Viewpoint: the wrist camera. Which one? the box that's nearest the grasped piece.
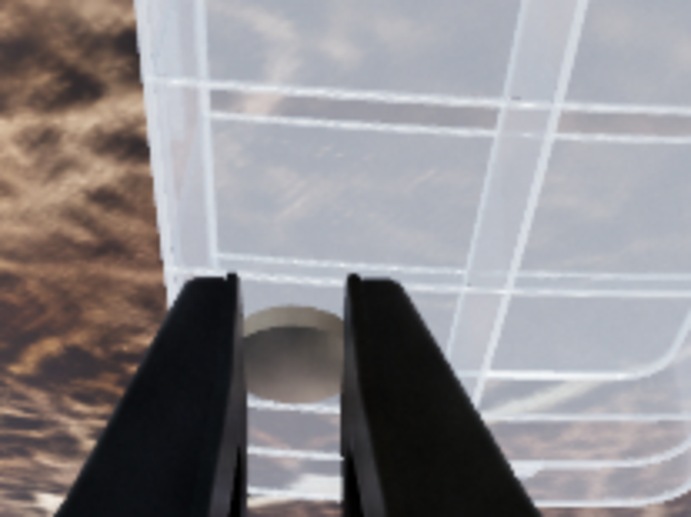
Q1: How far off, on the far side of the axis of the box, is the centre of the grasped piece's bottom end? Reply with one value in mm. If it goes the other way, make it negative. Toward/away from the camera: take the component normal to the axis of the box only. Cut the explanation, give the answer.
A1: 19
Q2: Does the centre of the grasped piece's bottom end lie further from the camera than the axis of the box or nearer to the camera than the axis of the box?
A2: further
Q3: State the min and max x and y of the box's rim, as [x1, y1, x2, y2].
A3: [153, 82, 551, 289]
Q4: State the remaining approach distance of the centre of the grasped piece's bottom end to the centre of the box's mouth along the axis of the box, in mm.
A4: 2 mm
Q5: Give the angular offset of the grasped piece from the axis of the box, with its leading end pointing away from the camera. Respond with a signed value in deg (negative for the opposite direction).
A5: 7.8
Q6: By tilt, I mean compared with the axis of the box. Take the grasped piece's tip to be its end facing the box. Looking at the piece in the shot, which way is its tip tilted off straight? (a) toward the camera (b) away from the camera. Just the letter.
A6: b
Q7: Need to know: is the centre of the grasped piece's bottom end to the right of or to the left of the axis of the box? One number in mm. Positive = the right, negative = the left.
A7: -3
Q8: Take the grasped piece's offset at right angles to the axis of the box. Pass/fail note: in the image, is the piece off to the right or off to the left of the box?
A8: Off to the left
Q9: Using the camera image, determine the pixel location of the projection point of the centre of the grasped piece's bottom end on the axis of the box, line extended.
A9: (343, 218)
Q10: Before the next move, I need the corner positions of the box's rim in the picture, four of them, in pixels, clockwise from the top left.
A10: (153, 82), (551, 108), (504, 289), (172, 267)
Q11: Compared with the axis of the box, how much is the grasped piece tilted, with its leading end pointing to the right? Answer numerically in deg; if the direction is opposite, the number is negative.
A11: -3.5
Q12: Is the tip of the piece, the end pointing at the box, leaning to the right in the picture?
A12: No
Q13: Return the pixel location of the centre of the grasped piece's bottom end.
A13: (293, 336)
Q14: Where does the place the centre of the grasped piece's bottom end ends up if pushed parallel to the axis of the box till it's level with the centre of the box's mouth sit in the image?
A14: (295, 318)
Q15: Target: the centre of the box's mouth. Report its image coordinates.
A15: (344, 198)
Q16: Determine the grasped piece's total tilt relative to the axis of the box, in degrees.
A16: 8.5 degrees
